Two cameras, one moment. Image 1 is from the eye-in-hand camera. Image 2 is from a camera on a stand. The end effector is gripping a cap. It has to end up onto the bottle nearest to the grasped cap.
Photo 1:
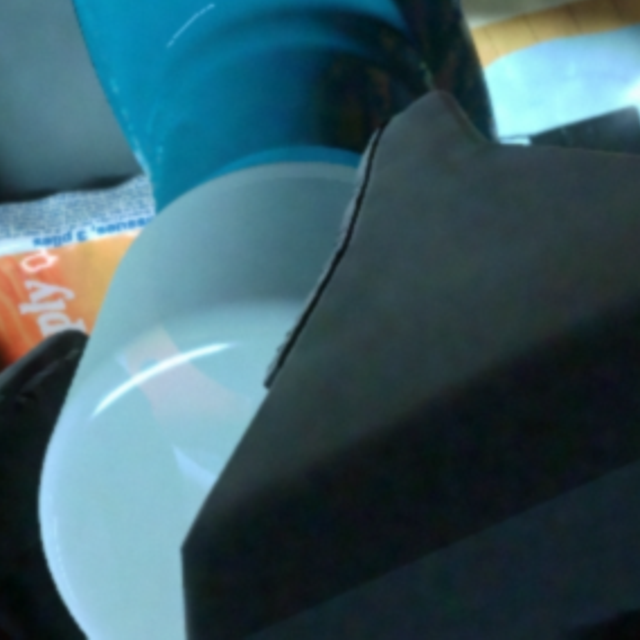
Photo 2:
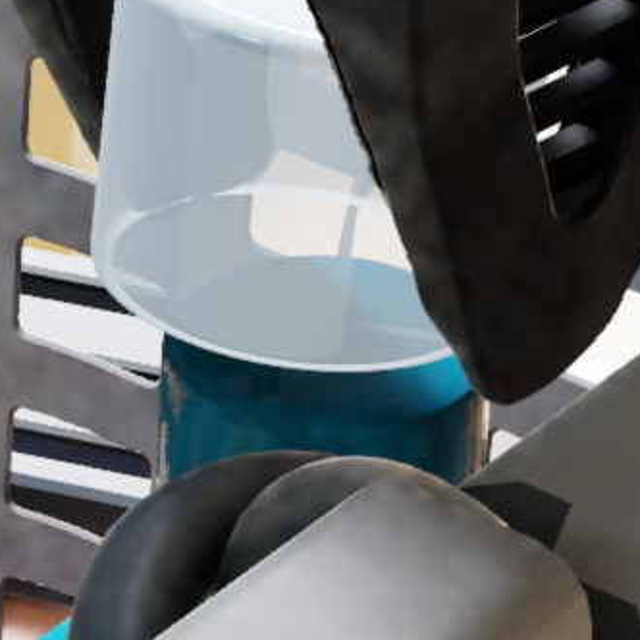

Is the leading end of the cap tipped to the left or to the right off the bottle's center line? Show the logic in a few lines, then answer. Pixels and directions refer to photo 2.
Leading end at [300, 276]
10 mm back along its center line: [315, 161]
If it were straight, that would be at [304, 165]
The difference has a component of 11.0 px to the right
At about 12.98 px/mm, that's 11.0 / 12.98 = 0.8 mm
Its back end leans asin(0.8 / 10) = 5° that way, so its leading end points to the left
Answer: left
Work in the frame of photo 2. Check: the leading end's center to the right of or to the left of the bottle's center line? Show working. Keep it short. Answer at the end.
Leading end at [300, 276], bottle at [327, 329]
Gap along the axis ≈ 5.0 mm
Pushed straight on, it lands at [298, 331]
Its miss has a component of 28.8 px to the left
Scale that way ≈ 12.73 px/mm
Offset = 28.8 / 12.73 = 2.3 mm
Answer: left
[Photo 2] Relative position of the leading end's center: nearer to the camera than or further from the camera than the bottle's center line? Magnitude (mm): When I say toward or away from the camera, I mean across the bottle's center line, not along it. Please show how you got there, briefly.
Photo 2: leading end at [300, 276], bottle at [327, 329]
Photo 1: leading end at [304, 345], bottle at [304, 288]
Let g be the gap along the axis, d the offset away from photo 2's camera, and s the offset to the right in photo 2
s ≈ -2.3 mm
In photo 2 it looks 4.1 mm out along the axis: 0.85 g + 0.52 d = 4.1
In photo 1 it looks -0.3 mm across the axis (right is positive): -0.96 d + 0.27 s = -0.3
Solving: g = 5.0 mm, d = -0.3 mm
Answer: 0.3 mm nearer
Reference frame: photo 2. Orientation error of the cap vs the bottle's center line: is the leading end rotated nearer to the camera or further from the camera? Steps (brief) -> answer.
Leading end at [300, 276]
10 mm back along its center line: [315, 161]
If it were straight, that would be at [304, 165]
The difference has a component of 5.7 px further from the camera
At about 6.44 px/mm, that's 5.7 / 6.44 = 0.9 mm
Its back end leans asin(0.9 / 10) = 5° that way, so its leading end points nearer to the camera
Answer: nearer
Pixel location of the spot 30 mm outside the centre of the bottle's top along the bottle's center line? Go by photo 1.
[317, 534]
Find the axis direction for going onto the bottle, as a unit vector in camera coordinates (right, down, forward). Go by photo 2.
[-0.05, 0.86, 0.52]
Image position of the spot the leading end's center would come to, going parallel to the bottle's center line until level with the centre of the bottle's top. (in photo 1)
[302, 311]
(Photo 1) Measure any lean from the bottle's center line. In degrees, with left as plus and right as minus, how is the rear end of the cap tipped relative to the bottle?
+4°
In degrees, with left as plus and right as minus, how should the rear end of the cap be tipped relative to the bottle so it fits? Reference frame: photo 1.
-4°
